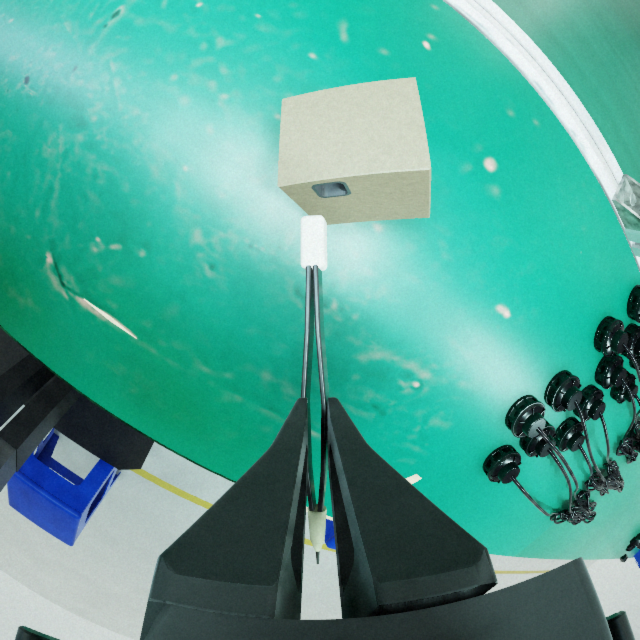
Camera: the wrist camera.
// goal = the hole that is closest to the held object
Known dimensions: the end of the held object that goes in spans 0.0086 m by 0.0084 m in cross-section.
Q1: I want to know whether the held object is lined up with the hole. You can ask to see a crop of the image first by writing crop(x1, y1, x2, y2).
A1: crop(250, 150, 410, 310)
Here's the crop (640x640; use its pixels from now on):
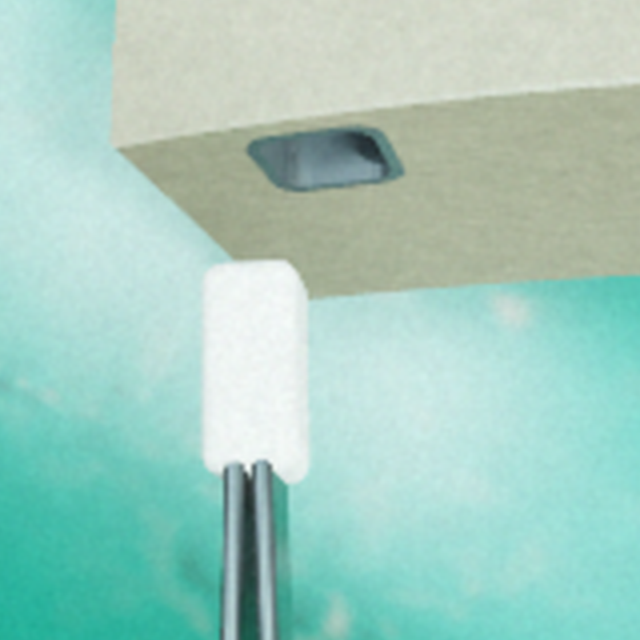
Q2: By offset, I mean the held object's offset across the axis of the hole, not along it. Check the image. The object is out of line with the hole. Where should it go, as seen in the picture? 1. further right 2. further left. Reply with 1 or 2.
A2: 1
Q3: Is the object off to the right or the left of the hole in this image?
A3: The left
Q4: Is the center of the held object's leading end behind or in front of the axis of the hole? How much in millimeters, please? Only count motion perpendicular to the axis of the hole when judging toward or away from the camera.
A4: 0 mm
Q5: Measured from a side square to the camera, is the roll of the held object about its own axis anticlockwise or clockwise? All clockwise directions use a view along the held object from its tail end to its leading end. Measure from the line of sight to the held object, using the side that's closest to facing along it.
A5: Anticlockwise
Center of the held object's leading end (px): (255, 271)
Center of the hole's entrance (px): (326, 160)
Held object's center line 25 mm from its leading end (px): (257, 548)
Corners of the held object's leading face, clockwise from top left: (198, 259), (293, 252), (309, 283), (220, 289)
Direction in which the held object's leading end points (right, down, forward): [-0.01, -1.00, 0.02]
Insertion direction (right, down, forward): [0.00, -1.00, 0.03]
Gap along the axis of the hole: 11 mm
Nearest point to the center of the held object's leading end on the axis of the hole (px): (328, 272)
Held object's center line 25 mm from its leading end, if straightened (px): (255, 547)
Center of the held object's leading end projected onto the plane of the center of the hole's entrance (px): (255, 159)
